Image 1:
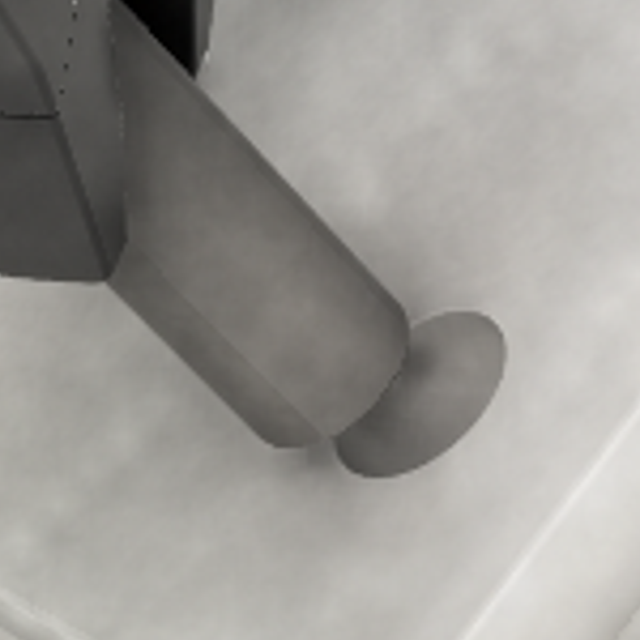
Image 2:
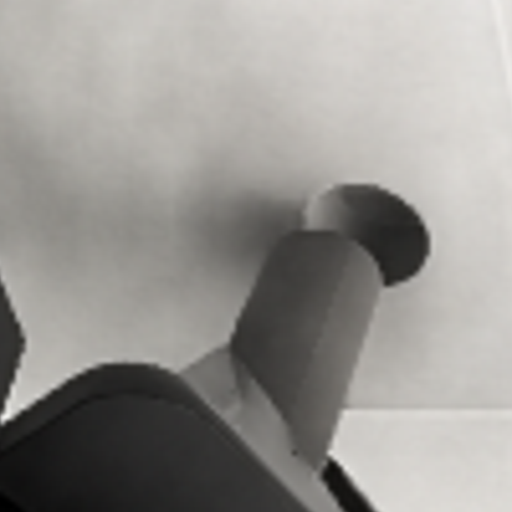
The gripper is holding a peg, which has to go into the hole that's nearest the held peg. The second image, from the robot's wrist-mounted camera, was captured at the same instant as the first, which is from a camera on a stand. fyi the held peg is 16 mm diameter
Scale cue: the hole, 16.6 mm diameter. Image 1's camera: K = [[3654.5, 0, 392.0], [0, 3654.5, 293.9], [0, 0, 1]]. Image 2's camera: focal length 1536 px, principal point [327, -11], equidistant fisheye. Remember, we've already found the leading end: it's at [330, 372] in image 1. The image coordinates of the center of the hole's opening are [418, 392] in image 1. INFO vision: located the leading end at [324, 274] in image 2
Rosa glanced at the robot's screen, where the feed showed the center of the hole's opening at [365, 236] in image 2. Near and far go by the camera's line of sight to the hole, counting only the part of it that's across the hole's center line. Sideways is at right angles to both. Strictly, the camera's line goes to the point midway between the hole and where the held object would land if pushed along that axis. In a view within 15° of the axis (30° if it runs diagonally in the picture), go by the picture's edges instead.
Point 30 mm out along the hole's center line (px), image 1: [201, 162]
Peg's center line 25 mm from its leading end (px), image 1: [152, 185]
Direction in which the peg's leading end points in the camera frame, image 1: [0.55, 0.60, 0.59]
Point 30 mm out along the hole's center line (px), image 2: [303, 390]
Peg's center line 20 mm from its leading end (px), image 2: [284, 376]
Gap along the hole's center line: 0.4 cm
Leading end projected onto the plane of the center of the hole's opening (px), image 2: [332, 254]
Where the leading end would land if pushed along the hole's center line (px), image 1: [360, 403]
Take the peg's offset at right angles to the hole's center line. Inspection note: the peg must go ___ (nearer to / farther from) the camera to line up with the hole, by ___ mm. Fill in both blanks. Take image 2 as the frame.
Nearer to, 5 mm
